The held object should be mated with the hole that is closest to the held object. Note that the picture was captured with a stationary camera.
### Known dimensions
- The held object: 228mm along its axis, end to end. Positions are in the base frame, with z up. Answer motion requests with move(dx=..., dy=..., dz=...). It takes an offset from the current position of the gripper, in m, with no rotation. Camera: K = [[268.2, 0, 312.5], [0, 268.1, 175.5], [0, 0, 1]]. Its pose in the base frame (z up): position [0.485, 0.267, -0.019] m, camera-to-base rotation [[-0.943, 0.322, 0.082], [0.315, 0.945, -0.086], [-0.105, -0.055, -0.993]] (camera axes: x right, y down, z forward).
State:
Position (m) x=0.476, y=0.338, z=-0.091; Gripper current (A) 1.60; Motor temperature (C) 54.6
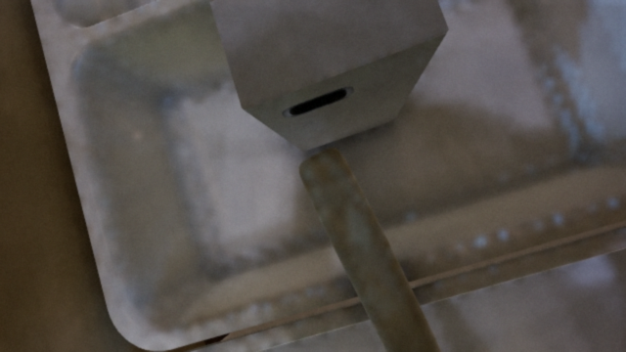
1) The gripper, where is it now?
x=0.476, y=0.338, z=-0.091

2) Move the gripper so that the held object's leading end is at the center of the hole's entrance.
move(dx=-0.006, dy=-0.013, dz=0.007)
